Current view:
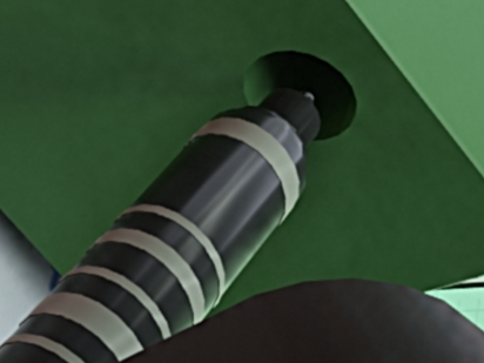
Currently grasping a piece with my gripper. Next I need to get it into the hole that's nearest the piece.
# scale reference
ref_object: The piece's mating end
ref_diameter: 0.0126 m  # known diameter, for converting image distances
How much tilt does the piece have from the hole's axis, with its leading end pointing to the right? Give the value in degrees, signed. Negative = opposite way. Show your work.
Leading end at [308, 95]
30 mm back along its center line: [173, 252]
If it were straight, that would be at [231, 292]
The difference has a component of 67.9 px to the left
At about 10.25 px/mm, that's 67.9 / 10.25 = 6.6 mm
Its back end leans asin(6.6 / 30) = 13° that way, so its leading end points to the right
Final answer: +13

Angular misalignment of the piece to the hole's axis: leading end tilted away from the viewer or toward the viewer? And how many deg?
2° away

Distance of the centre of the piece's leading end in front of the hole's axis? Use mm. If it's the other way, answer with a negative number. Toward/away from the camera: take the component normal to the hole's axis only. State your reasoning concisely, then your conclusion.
Leading end at [308, 95], hole at [299, 96]
Gap along the axis ≈ 1.9 mm
Pushed straight in, it lands at [312, 84]
Its miss has a component of 16.1 px toward the viewer
Scale that way ≈ 6.43 px/mm
Offset = 16.1 / 6.43 = 2.5 mm
Final answer: +2.5

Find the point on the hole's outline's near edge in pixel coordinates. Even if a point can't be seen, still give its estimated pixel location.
[315, 55]

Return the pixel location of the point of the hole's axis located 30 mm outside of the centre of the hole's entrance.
[222, 289]

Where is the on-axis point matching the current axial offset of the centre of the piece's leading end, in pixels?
[295, 107]

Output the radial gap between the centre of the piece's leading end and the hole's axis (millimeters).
2.7
